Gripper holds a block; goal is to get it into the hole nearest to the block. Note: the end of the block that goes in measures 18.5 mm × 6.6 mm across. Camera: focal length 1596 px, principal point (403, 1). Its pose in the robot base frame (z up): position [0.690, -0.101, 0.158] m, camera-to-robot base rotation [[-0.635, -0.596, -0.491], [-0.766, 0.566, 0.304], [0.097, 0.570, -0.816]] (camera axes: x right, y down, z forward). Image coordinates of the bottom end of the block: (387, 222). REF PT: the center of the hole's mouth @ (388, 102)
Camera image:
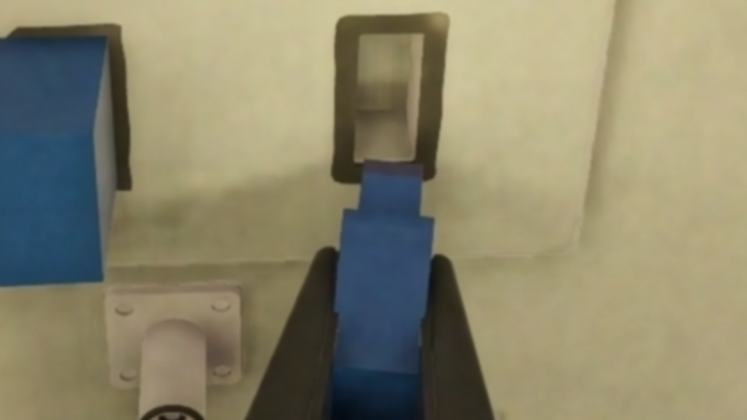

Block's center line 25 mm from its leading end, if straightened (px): (409, 393)
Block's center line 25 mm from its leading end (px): (371, 396)
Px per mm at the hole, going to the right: 8.8
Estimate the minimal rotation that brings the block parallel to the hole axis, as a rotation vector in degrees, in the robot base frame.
[7, -5, 0]
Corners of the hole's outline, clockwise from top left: (358, 33), (426, 32), (416, 166), (352, 168)
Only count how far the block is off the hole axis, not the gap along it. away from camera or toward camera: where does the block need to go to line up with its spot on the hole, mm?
toward camera, 10 mm
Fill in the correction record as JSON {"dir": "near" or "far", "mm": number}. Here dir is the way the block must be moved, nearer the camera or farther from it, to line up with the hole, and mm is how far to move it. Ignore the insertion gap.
{"dir": "near", "mm": 10}
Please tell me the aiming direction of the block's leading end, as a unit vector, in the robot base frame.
[-0.09, -0.13, -0.99]
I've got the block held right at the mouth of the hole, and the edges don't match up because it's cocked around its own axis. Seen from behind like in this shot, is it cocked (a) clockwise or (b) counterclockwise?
a
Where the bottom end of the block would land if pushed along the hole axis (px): (380, 167)
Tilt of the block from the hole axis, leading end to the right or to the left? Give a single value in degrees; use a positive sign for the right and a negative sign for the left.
9
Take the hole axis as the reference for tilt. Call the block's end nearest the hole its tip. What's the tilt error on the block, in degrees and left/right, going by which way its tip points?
9° right
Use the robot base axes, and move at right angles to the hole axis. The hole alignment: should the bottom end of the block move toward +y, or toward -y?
-y
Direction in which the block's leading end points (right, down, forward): [0.06, -0.58, 0.81]
